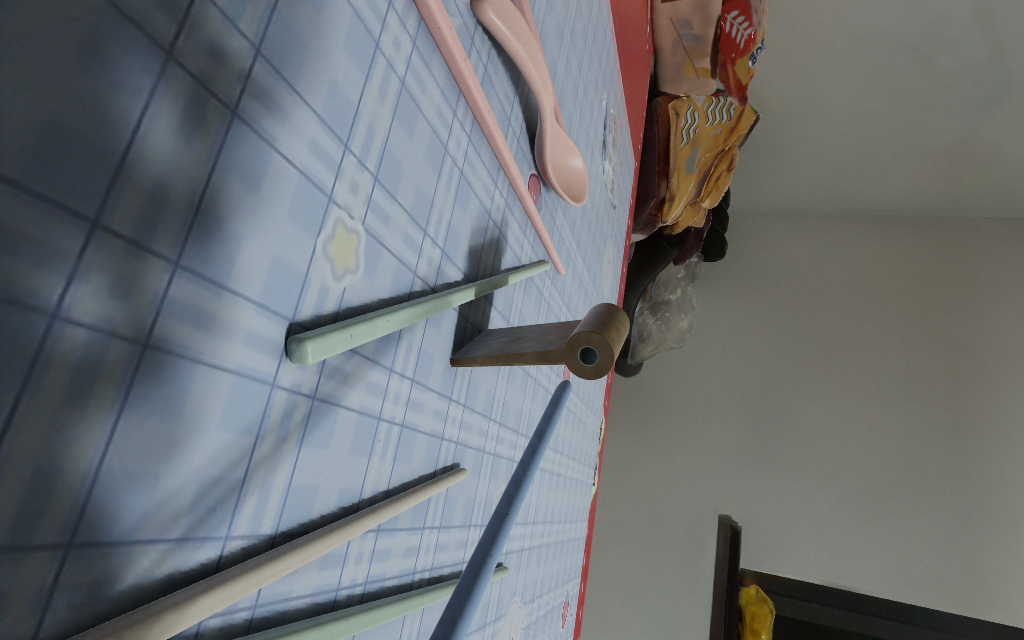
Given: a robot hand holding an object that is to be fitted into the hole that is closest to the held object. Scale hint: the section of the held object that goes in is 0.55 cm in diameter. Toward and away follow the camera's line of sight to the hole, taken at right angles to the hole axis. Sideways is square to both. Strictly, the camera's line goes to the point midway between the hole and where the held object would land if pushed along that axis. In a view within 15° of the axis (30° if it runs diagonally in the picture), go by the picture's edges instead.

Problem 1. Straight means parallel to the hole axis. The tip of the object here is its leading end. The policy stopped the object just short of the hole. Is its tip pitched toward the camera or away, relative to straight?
Its tip is pitched toward the camera.
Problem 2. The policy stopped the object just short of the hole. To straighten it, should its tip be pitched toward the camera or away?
Its tip should be pitched away from the camera.
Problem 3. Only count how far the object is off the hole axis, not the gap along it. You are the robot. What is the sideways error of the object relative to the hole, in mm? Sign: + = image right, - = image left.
-1.5 mm
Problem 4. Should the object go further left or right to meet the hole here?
right
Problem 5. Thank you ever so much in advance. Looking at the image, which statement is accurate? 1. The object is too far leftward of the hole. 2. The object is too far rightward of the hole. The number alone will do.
1
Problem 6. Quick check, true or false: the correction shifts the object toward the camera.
True
